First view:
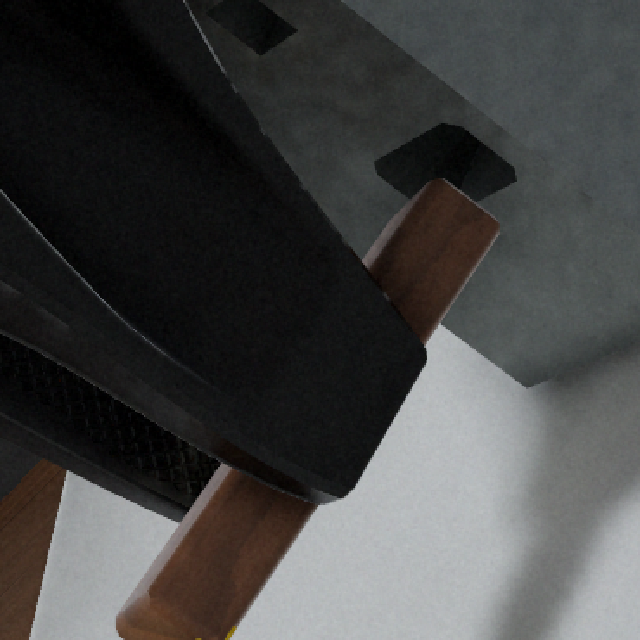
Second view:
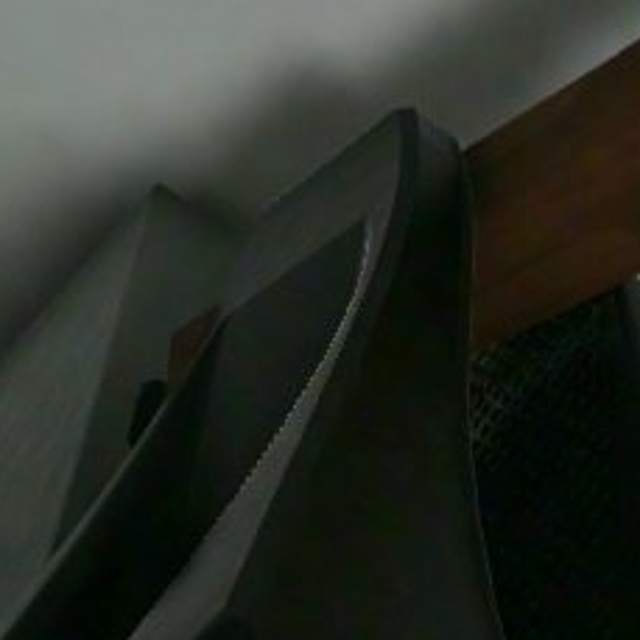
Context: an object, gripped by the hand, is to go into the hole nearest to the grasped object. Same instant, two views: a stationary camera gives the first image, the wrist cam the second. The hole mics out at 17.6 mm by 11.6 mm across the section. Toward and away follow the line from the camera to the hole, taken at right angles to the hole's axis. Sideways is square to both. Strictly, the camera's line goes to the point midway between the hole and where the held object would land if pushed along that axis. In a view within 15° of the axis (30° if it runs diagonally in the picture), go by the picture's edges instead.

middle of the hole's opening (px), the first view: (444, 171)
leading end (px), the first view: (449, 218)
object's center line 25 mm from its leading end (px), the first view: (339, 380)
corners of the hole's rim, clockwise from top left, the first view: (366, 166), (450, 117), (525, 176), (439, 221)
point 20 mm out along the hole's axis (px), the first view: (384, 305)
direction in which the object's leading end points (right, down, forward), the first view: [0.50, -0.75, 0.43]
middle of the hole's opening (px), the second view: (203, 449)
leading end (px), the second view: (220, 394)
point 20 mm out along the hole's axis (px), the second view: (312, 354)
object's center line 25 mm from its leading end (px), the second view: (386, 302)
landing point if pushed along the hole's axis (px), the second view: (186, 425)
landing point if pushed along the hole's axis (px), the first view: (469, 174)

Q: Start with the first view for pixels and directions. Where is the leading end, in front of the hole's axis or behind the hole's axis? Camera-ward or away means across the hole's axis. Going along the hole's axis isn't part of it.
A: in front

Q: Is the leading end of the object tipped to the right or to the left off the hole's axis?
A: right

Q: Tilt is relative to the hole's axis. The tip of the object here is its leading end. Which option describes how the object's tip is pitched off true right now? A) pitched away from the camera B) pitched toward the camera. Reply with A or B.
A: B

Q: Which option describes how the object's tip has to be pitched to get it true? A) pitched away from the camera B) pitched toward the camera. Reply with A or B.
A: A

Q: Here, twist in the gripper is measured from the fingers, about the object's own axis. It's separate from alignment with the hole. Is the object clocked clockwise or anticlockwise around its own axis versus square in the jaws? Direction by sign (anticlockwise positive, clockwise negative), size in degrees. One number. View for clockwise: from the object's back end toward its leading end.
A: 10.4

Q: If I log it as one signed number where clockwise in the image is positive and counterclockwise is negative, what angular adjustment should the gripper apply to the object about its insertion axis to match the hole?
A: 12.1°
